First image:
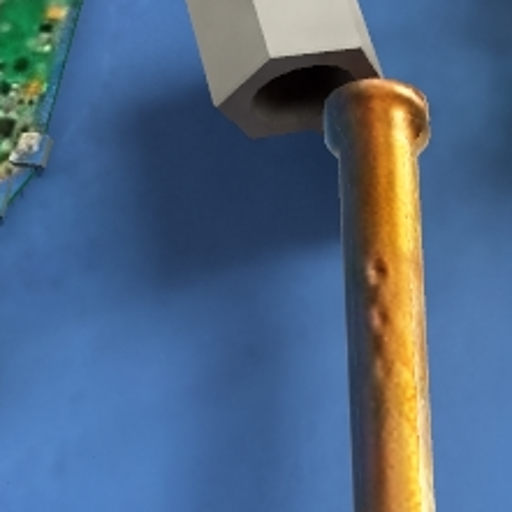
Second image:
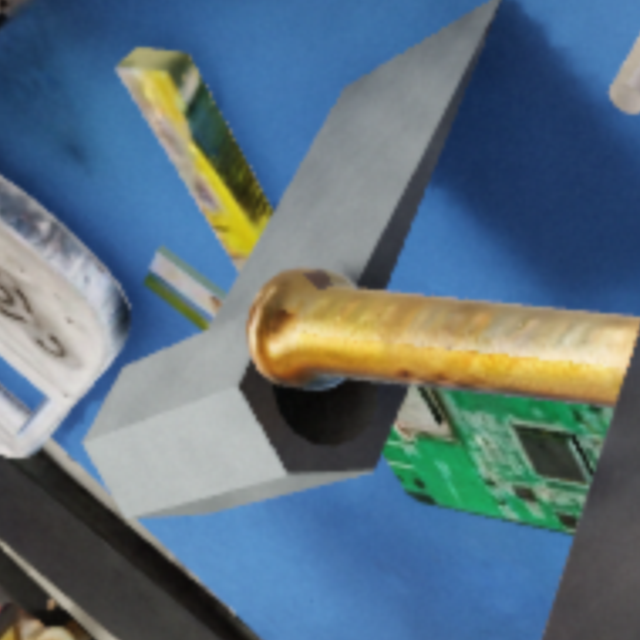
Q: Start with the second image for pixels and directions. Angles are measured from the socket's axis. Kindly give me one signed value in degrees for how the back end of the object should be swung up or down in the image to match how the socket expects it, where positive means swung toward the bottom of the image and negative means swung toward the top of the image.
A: -16°
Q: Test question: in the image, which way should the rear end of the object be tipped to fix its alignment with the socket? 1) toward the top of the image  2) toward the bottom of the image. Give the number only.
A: 1
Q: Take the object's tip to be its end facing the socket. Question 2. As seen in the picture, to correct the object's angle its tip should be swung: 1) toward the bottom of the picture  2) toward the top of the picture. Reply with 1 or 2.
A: 1
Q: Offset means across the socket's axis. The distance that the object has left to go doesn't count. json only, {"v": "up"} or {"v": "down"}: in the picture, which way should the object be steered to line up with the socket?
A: {"v": "down"}
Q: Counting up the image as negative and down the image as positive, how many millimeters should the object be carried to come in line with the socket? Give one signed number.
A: +8.7 mm
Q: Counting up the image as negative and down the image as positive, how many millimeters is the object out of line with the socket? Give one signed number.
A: -8.7 mm
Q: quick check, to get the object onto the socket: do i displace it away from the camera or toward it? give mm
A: away from the camera, 4.4 mm
